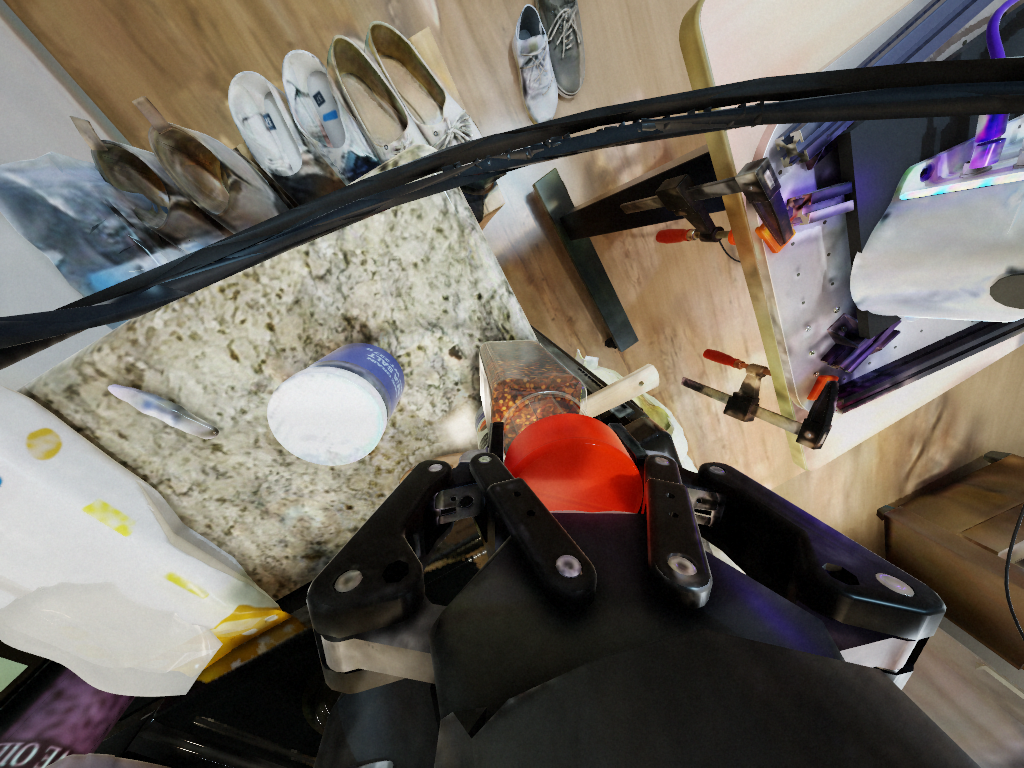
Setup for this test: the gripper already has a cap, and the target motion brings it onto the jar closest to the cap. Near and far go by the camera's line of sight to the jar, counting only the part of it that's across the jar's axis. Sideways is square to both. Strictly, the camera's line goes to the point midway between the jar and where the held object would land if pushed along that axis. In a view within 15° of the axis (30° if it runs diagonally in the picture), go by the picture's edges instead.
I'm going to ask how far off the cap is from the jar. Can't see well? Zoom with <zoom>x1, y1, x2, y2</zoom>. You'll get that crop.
<zoom>460, 360, 640, 540</zoom>
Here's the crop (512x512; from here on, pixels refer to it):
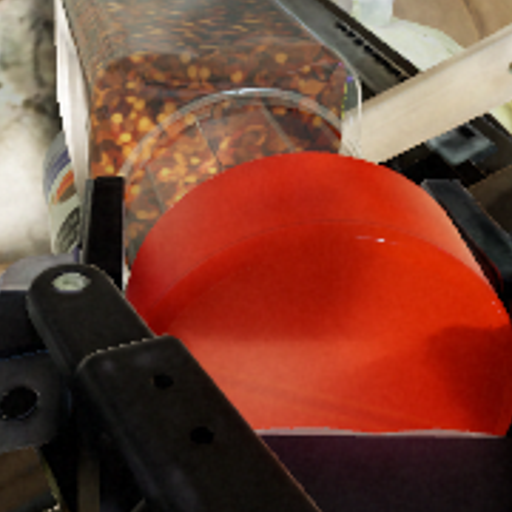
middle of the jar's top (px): [273, 274]
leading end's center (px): [296, 305]
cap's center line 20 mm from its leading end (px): [319, 393]
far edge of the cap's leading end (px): [358, 426]
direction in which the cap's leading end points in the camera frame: [0.00, -0.36, 0.93]
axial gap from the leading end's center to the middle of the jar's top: 12.3 mm
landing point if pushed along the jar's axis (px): [273, 262]

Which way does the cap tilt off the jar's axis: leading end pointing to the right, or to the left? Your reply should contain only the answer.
right

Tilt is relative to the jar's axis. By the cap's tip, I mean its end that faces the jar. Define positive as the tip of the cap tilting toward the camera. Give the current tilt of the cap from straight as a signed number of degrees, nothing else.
-5

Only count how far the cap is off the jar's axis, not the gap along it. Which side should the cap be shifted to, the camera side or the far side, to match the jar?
The far side, 2.3 mm.
